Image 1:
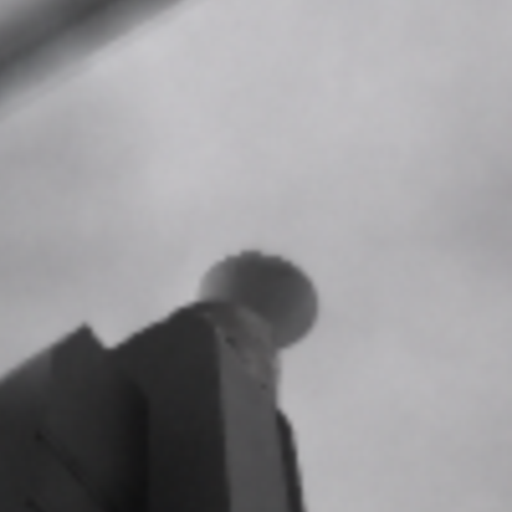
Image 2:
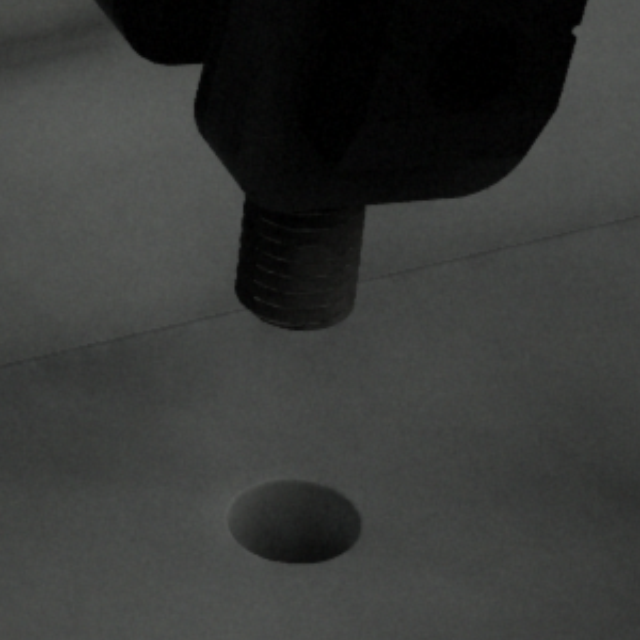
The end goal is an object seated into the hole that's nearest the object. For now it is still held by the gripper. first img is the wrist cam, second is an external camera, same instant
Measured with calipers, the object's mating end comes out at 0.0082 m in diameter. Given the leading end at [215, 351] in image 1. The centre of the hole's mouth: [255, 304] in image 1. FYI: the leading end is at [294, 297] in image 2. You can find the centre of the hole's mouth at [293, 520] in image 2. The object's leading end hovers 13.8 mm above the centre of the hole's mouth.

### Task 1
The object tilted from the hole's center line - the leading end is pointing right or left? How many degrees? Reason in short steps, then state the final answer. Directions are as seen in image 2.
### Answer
Leading end at [294, 297]
10 mm back along its center line: [308, 176]
If it were straight, that would be at [303, 178]
The difference has a component of 3.9 px right
At about 15.03 px/mm, that's 3.9 / 15.03 = 0.3 mm
Its rear end leans asin(0.3 / 10) = 2° that way, so its leading end points left
Answer: Left, 2°

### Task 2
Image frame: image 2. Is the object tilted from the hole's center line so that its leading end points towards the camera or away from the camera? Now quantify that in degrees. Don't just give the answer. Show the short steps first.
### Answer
Leading end at [294, 297]
10 mm back along its center line: [308, 176]
If it were straight, that would be at [303, 178]
The difference has a component of 2.5 px away from the camera
At about 8.84 px/mm, that's 2.5 / 8.84 = 0.3 mm
Its rear end leans asin(0.3 / 10) = 2° that way, so its leading end points towards the camera
Answer: Towards, 2°

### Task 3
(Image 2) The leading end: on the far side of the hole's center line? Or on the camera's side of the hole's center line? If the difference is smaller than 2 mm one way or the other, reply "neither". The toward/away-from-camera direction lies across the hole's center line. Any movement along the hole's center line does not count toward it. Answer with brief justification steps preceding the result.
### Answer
Image 2: leading end at [294, 297], hole at [293, 520]
Image 1: leading end at [215, 351], hole at [255, 304]
Let g be the gap along the axis, d the offset away from image 2's camera, and s the offset to the right in image 2
s ≈ -1.2 mm
In image 2 it looks 15.0 mm out along the axis: 0.78 g + 0.63 d = 15.0
In image 1 it looks 3.2 mm out along the axis: 0.6 g - 0.79 d - 0.14 s = 3.2
Solving: g = 13.8 mm, d = 6.7 mm
Answer: Far side

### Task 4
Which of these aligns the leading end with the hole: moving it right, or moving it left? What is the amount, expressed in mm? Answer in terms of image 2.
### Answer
Right, 1.2 mm
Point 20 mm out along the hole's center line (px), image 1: [238, 500]
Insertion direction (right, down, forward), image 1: [0.10, -0.45, 0.89]
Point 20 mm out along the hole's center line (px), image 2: [312, 286]
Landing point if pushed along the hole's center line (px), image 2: [281, 457]
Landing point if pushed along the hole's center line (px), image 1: [230, 229]

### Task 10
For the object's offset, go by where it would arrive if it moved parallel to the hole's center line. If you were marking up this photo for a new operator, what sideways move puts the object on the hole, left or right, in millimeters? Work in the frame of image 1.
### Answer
Right, 2.4 mm

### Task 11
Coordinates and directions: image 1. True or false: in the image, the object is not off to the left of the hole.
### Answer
False
